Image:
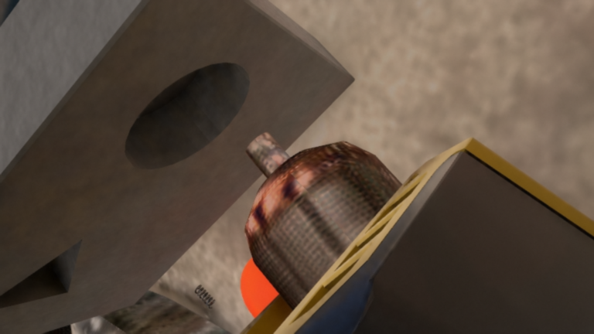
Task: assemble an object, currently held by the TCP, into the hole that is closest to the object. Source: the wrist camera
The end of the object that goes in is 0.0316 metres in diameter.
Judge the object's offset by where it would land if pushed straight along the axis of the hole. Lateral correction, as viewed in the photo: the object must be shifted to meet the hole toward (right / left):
Left
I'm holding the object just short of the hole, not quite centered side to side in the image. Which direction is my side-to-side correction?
Leftward.
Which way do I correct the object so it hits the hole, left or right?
left
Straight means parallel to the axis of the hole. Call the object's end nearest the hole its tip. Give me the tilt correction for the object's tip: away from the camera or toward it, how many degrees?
Away from the camera, 4°
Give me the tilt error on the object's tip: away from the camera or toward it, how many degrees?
Toward the camera, 4°
